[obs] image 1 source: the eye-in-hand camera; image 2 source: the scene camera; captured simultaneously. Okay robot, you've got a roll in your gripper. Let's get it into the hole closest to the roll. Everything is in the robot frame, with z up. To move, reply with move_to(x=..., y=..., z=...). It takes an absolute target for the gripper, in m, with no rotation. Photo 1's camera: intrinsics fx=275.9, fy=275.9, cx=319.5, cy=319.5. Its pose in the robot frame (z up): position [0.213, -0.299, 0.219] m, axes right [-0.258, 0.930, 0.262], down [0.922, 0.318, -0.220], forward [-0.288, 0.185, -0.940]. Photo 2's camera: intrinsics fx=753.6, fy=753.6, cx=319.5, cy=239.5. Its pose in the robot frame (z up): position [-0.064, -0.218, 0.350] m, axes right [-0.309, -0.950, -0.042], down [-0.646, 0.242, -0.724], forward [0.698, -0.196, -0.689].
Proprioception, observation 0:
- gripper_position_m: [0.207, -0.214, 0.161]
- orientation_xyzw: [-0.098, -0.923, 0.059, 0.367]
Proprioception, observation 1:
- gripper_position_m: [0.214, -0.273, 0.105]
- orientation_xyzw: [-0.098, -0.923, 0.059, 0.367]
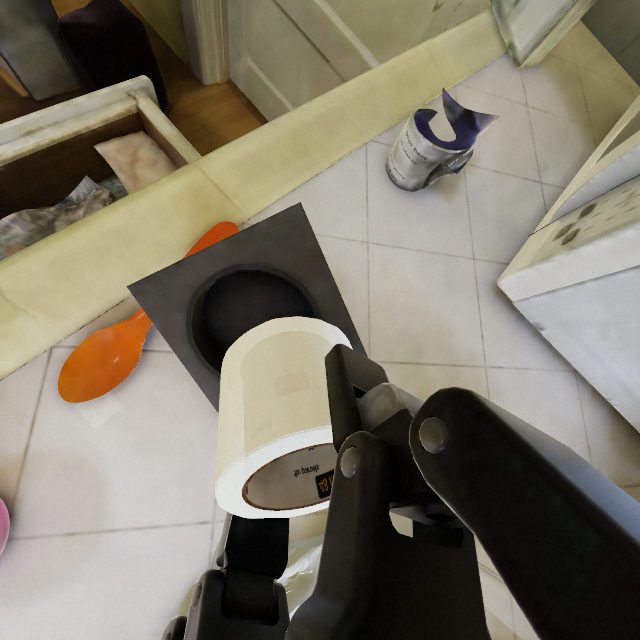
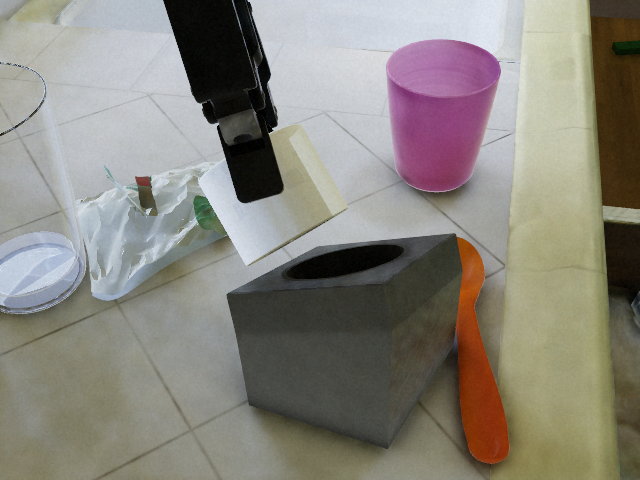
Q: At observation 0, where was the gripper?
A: [0.207, -0.214, 0.161]
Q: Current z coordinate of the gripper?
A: 0.105
